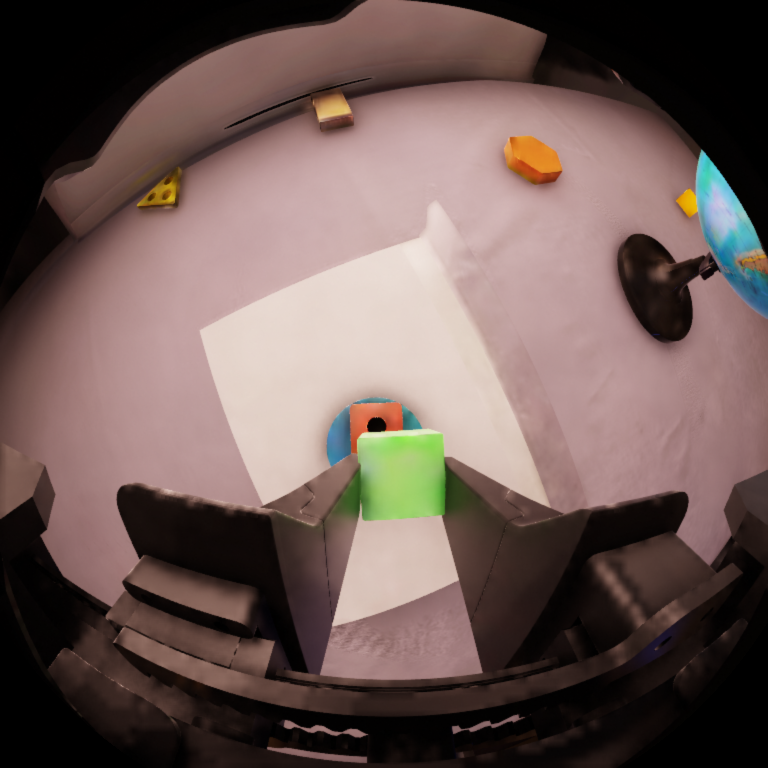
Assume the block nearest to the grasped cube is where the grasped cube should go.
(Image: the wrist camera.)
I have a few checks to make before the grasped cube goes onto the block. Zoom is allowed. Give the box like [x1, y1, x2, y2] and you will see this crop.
[300, 360, 490, 550]
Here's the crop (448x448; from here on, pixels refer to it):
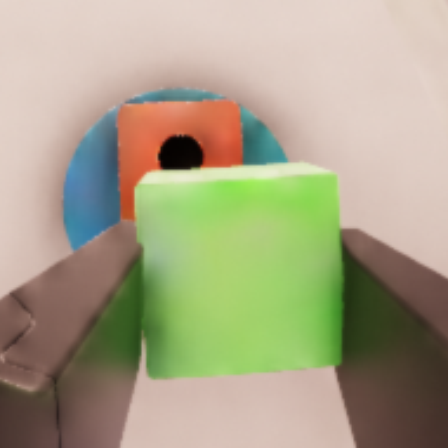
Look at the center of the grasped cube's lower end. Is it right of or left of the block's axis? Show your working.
Leading end at (230, 246), block at (182, 206)
Gap along the axis ≈ 29.8 mm
Pushed straight on, it lands at (221, 227)
Its miss has a component of 39.1 px right
Scale that way ≈ 4.81 px/mm
Offset = 39.1 / 4.81 = 8.1 mm
=> right
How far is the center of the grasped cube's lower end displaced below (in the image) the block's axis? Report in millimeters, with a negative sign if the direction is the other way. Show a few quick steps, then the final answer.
Leading end at (230, 246), block at (182, 206)
Gap along the axis ≈ 29.8 mm
Pushed straight on, it lands at (221, 227)
Its miss has a component of 21.0 px down in the image
Scale that way ≈ 4.75 px/mm
Offset = 21.0 / 4.75 = 4.4 mm
=> 4.4
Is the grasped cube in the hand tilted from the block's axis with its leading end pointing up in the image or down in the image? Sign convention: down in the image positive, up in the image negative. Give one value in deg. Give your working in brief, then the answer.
Leading end at (230, 246)
20 mm back along its center line: (238, 269)
If it were straight, that would be at (240, 265)
The difference has a component of 3.8 px down in the image
At about 6.9 px/mm, that's 3.8 / 6.9 = 0.6 mm
Its tail end leans asin(0.6 / 20) = 2° that way, so its leading end points up in the image
=> -2
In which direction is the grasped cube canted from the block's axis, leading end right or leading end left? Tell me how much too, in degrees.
right, 1 deg
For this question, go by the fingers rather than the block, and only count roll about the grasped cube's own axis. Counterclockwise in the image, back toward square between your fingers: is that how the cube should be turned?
No
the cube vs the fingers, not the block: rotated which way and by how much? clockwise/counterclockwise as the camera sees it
counterclockwise, 6°
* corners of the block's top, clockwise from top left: (115, 103), (240, 98), (249, 305), (124, 310)
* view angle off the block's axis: 5 deg
